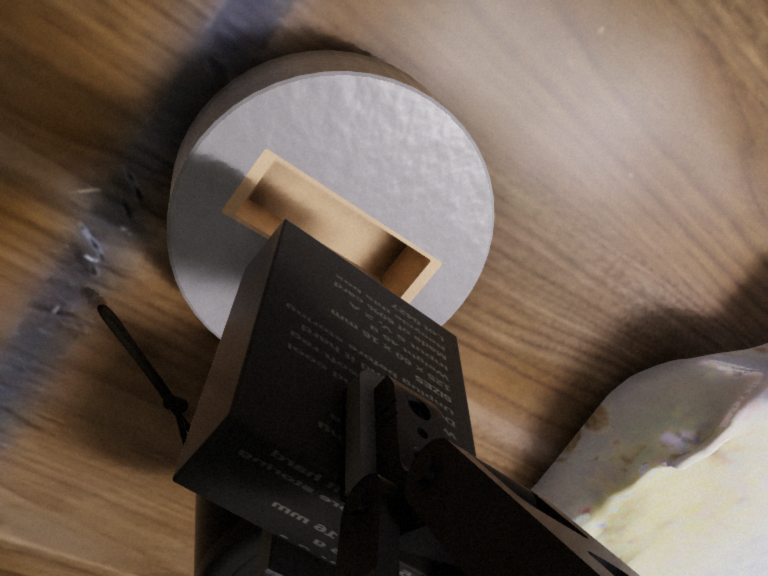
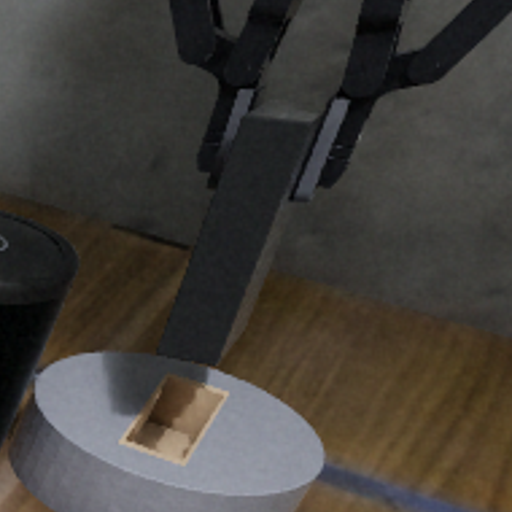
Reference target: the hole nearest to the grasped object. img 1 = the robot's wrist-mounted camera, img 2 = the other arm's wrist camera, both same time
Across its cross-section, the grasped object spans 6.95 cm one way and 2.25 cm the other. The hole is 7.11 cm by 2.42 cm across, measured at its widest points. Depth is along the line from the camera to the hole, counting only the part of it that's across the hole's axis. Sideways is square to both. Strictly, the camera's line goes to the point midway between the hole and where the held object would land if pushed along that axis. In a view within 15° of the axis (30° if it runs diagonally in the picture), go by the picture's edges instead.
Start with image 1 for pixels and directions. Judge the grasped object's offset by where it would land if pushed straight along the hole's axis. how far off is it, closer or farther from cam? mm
farther, 5.6 mm
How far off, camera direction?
5.6 mm too far from the camera.
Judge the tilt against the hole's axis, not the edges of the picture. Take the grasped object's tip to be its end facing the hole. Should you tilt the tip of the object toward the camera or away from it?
toward
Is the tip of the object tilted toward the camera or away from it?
away
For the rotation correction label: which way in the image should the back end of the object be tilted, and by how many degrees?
Right, 11.3°
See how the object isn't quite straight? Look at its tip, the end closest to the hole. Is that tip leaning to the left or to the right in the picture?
Right
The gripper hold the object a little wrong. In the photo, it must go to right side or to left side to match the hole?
Right side
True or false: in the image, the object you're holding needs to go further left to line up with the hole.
False
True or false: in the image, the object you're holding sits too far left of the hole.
True
